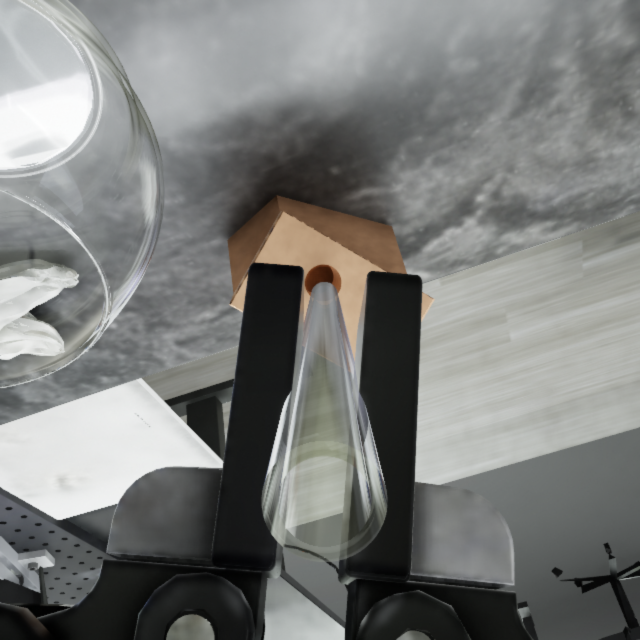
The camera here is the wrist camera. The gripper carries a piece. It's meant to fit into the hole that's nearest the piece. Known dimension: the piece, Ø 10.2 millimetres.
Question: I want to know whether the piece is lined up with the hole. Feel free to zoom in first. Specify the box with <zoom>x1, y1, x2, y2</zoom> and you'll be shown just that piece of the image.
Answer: <zoom>270, 240, 380, 350</zoom>
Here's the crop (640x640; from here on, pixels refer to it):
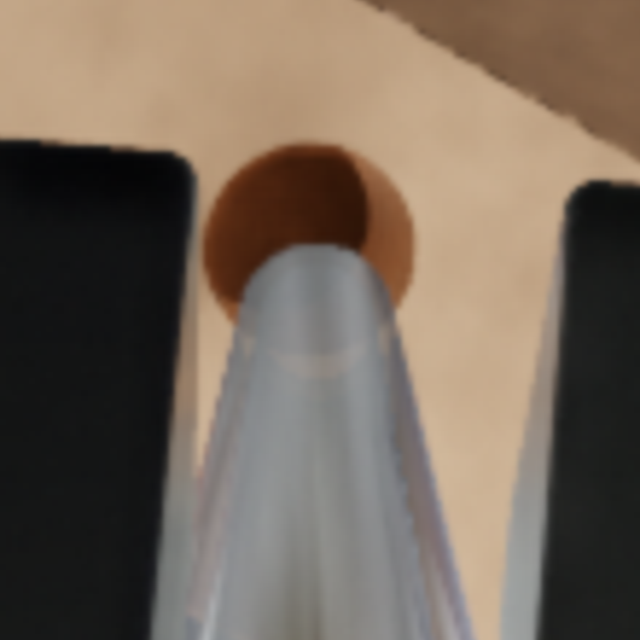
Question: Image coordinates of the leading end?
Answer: (316, 321)
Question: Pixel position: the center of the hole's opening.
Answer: (309, 249)
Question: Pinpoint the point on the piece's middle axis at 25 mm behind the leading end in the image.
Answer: (316, 355)
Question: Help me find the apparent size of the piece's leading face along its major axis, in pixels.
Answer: 156
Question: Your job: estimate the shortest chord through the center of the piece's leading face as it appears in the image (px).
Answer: 154
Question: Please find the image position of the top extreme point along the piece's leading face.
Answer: (316, 243)
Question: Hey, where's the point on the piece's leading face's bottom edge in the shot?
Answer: (316, 398)
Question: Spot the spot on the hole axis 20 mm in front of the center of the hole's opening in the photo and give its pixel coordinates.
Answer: (338, 276)
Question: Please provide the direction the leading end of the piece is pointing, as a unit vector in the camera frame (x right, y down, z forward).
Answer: [0.01, -0.12, 0.99]
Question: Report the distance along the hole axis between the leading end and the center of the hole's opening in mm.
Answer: Can't tell exactly when looking along the axis: roughly 0 to 5 mm. A side view would settle it.
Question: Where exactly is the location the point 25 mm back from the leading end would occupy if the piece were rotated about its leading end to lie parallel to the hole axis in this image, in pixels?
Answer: (353, 363)
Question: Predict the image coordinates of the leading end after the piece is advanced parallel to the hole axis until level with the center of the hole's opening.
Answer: (315, 320)
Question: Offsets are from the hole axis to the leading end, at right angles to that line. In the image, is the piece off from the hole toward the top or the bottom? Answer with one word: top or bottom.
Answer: bottom
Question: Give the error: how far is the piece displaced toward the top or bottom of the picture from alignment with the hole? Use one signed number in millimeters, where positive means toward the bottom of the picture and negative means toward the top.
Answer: +4.6 mm
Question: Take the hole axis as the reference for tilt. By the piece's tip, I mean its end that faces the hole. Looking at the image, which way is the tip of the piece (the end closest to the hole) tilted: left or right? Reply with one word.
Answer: right
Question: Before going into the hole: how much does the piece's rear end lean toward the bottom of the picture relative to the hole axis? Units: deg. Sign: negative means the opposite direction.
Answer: -1.2
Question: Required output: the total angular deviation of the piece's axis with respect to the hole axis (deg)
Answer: 5.2
